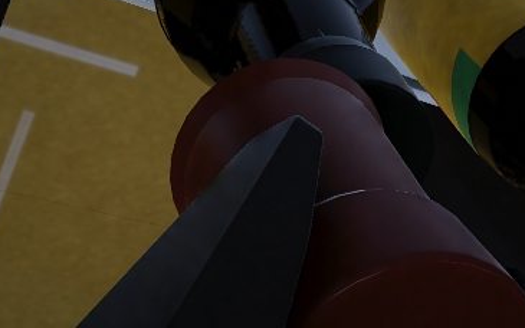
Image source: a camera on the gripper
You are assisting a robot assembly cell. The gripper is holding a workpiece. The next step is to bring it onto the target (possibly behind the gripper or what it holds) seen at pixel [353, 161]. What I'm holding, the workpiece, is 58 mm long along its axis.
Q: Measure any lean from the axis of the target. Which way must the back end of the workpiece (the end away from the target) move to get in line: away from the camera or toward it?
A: Away from the camera
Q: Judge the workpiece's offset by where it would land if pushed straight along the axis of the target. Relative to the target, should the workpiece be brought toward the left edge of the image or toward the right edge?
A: It should be brought toward the right edge.
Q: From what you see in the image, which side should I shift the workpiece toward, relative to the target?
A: The right
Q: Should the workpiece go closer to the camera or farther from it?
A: Farther
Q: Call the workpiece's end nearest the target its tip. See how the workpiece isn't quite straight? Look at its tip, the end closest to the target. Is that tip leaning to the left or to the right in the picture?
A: Left
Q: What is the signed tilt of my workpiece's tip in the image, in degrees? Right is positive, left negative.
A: -5.7°
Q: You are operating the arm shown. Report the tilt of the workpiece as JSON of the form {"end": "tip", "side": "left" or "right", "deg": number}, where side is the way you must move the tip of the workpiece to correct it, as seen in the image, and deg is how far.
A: {"end": "tip", "side": "right", "deg": 5.7}
